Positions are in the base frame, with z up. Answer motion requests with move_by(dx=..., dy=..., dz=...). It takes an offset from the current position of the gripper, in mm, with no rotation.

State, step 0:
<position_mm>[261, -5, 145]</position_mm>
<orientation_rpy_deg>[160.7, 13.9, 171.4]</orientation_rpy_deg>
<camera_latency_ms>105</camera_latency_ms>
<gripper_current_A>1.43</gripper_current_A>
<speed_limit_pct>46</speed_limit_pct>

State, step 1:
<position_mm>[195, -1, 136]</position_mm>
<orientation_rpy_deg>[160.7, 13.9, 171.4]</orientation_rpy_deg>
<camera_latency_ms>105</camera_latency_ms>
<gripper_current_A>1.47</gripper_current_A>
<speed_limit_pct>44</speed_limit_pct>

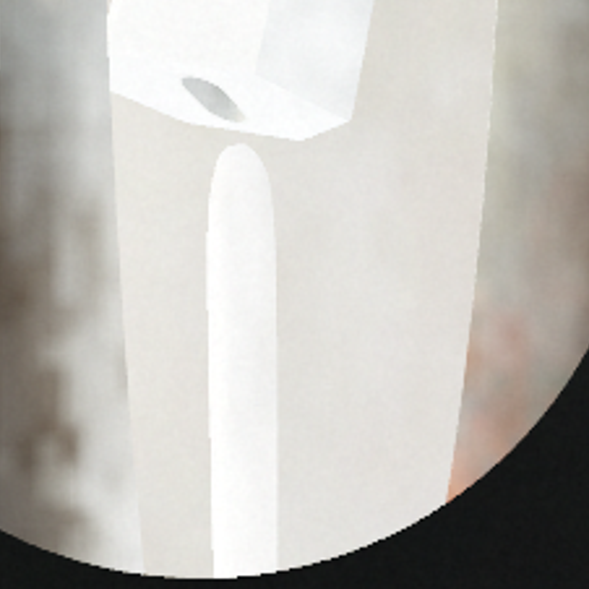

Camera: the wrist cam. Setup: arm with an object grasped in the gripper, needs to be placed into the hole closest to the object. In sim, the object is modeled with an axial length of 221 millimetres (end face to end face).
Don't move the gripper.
move_by(dx=0, dy=0, dz=0)
